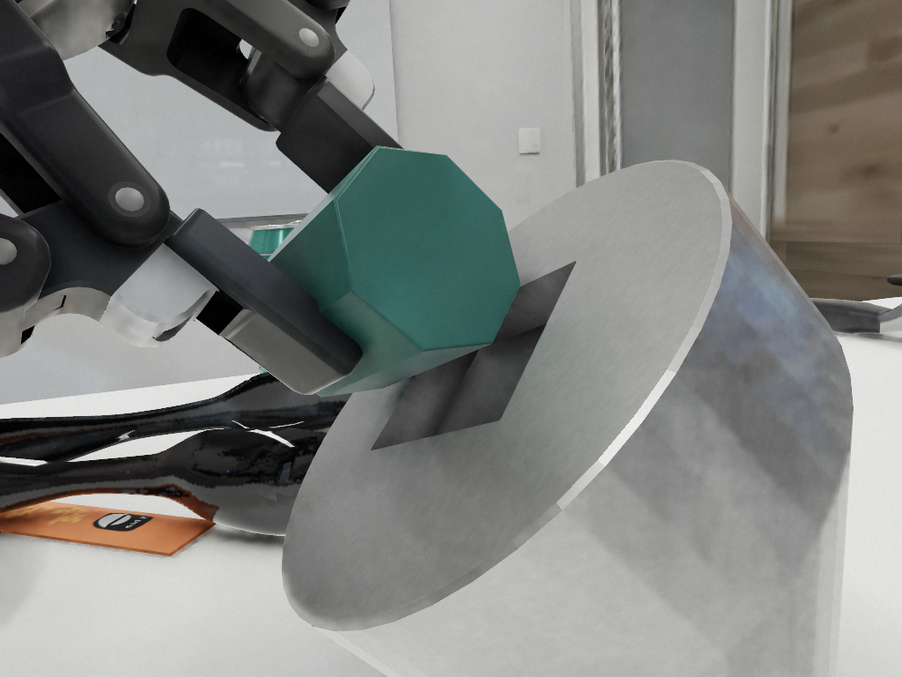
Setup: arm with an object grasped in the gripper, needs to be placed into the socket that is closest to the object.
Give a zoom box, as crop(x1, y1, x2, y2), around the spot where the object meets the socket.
crop(230, 150, 690, 610)
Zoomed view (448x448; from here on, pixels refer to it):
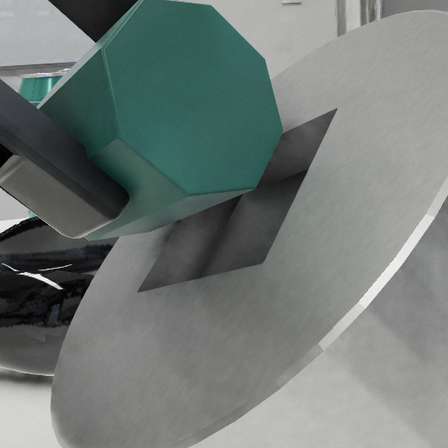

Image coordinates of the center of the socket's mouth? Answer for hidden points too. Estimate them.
(233, 204)

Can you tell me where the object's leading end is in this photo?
(211, 185)

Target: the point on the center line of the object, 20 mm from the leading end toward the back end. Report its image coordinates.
(143, 126)

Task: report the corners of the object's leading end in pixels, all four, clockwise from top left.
(179, 179), (286, 125), (253, 194), (145, 237)

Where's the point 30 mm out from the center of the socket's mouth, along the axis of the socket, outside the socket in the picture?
(125, 102)

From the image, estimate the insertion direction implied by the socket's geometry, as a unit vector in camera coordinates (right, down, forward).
[0.69, 0.65, 0.32]

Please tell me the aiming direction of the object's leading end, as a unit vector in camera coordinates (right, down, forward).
[0.71, 0.62, 0.32]

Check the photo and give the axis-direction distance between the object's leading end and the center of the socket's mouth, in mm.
2.5 mm

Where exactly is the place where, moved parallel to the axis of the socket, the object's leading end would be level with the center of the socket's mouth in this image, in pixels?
(218, 193)

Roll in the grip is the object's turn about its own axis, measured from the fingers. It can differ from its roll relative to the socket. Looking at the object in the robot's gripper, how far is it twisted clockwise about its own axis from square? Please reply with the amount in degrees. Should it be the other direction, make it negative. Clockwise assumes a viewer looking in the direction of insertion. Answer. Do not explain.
-1

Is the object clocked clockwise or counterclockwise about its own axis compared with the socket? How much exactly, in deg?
Counterclockwise, 1°

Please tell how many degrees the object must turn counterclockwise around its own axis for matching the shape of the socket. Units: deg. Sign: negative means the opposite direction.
-1

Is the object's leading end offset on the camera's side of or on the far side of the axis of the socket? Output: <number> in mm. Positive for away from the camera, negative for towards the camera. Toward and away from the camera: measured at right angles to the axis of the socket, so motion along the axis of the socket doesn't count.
11.1

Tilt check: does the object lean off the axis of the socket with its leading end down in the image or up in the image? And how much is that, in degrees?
Up, 2°

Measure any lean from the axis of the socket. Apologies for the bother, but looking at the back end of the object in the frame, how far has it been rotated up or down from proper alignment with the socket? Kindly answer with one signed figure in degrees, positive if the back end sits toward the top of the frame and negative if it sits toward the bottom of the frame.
-2°
